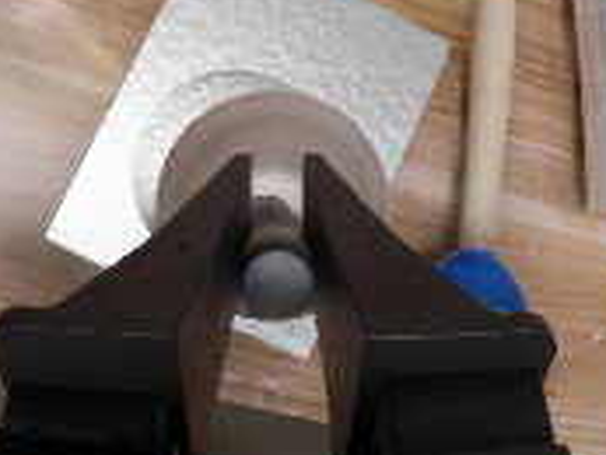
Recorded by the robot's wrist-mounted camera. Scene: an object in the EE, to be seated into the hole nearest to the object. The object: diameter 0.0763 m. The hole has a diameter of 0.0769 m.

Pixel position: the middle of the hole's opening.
[237, 174]

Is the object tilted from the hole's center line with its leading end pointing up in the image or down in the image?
up

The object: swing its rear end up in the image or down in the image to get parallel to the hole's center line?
up

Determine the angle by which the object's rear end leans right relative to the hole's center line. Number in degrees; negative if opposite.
-12

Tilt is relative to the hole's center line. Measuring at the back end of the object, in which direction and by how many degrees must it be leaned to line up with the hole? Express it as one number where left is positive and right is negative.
-12°

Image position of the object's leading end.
[272, 206]

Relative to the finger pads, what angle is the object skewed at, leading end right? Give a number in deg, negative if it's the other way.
-1

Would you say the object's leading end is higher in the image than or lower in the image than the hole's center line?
lower

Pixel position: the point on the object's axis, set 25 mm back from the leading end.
[273, 215]

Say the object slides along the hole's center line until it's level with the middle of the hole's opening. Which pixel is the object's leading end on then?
[254, 201]

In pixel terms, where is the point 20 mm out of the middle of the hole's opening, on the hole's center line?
[247, 175]

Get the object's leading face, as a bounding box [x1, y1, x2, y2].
[156, 90, 389, 319]

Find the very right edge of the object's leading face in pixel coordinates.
[389, 205]
